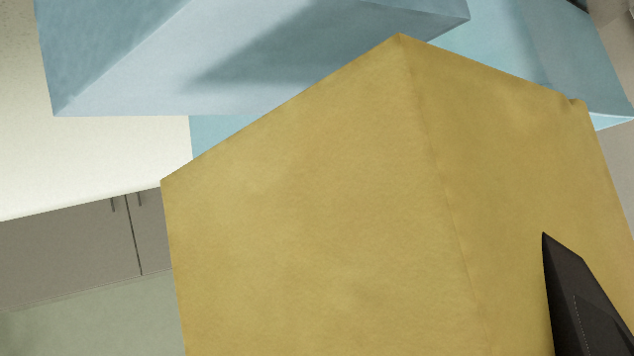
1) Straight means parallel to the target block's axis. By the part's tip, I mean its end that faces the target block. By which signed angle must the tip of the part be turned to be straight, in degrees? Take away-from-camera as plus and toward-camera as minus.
-10°

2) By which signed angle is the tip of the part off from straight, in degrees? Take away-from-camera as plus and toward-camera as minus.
+10°

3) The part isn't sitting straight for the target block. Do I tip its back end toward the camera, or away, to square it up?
Away

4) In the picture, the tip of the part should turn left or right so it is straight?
left

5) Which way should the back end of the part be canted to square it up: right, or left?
It should be canted right.

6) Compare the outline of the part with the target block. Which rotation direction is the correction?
Counterclockwise

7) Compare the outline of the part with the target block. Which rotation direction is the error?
Clockwise

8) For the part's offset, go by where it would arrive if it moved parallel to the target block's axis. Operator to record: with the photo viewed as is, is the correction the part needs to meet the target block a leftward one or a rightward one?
Leftward

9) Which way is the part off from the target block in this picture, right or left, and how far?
Right, 17.5 mm

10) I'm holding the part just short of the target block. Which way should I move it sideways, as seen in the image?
Left.

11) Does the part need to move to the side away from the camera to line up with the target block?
Yes

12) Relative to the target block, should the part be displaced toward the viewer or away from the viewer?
Away from the viewer
